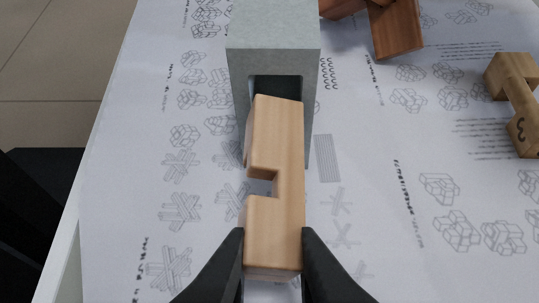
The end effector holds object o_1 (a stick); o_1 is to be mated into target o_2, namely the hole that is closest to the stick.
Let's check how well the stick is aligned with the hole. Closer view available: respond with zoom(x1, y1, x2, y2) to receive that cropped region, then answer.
zoom(140, 0, 440, 300)
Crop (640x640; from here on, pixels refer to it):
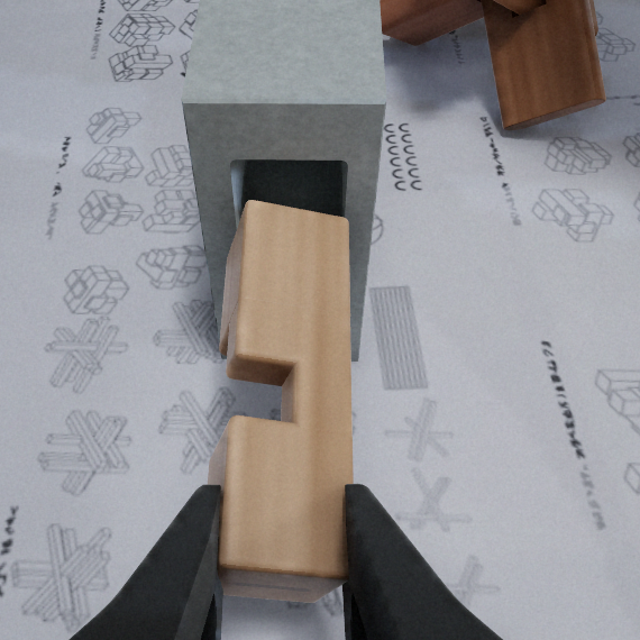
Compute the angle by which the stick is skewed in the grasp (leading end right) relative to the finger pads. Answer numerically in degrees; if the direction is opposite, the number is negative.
2
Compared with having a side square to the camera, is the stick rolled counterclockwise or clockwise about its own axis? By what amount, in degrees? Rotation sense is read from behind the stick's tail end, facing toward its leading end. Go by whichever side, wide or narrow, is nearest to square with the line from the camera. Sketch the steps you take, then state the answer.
Across its leading end, its midline runs from [235, 228] to [334, 246]
Square to the camera, that would run from [234, 235] to [336, 239]
So it's rolled about 13° clockwise
Answer: 13 degrees clockwise
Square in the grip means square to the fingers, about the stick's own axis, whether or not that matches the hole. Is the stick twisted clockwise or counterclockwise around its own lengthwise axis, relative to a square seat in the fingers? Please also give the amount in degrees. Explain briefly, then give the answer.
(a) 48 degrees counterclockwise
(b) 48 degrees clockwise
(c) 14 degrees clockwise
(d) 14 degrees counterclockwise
Across its leading end, its midline runs from [235, 228] to [334, 246]
Square in the fingers, that would run from [234, 236] to [336, 239]
So it's rolled about 14° clockwise
Answer: c
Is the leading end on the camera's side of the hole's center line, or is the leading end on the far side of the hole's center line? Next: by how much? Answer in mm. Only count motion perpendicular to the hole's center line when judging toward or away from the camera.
4.9 mm to the far side
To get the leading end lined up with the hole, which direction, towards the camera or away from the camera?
towards
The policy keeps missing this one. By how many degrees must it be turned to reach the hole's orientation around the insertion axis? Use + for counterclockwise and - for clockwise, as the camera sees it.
16°
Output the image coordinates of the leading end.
[285, 237]
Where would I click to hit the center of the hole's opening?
[289, 202]
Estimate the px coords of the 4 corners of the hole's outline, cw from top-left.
[229, 159], [348, 160], [343, 241], [237, 240]
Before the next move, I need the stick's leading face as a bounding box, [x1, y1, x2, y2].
[226, 195, 350, 274]
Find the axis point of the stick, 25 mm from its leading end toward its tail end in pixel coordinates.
[281, 357]
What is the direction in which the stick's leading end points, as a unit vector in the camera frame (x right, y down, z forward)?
[0.04, -0.85, 0.52]
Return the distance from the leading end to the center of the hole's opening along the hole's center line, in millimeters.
4.0
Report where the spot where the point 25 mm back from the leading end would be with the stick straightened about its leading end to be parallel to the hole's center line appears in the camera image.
[280, 349]
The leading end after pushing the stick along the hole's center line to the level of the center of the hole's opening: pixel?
[286, 221]
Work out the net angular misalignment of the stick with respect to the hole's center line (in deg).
5
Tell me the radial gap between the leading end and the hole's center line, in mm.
5.0
